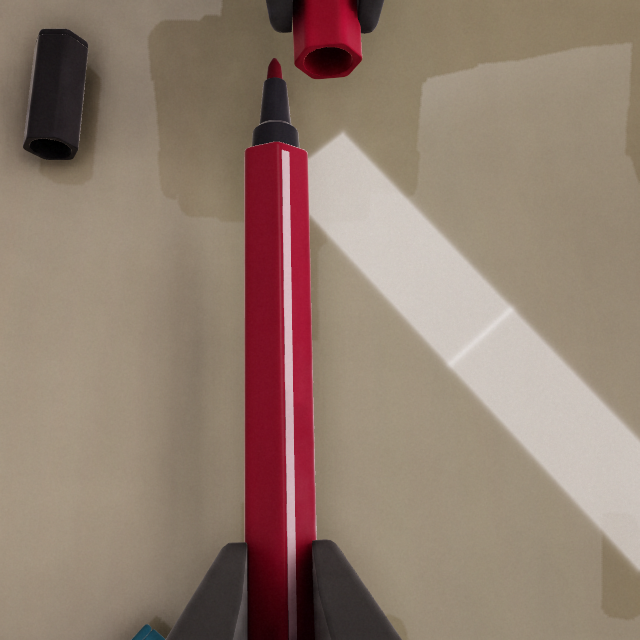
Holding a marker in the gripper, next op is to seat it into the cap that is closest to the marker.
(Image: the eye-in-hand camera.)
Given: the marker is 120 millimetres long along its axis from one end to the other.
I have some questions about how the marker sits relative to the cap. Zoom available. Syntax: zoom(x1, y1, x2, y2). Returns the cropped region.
zoom(150, 0, 440, 290)
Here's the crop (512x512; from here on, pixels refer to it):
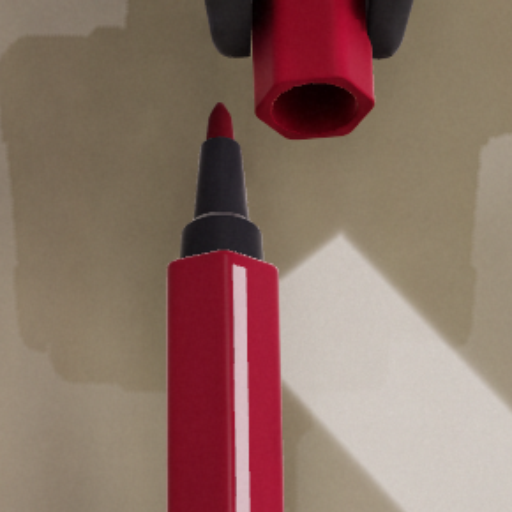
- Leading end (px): x=219, y=102
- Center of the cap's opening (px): x=314, y=110
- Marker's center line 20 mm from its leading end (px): x=222, y=301
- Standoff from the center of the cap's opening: 1.4 mm
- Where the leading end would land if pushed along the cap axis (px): x=219, y=89

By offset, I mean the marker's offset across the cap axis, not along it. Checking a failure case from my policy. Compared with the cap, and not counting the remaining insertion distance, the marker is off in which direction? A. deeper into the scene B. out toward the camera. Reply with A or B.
B

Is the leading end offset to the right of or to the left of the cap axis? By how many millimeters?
8.9 mm left

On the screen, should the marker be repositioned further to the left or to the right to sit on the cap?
It should be repositioned further to the right.

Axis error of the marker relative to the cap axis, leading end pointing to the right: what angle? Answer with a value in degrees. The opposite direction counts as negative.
1
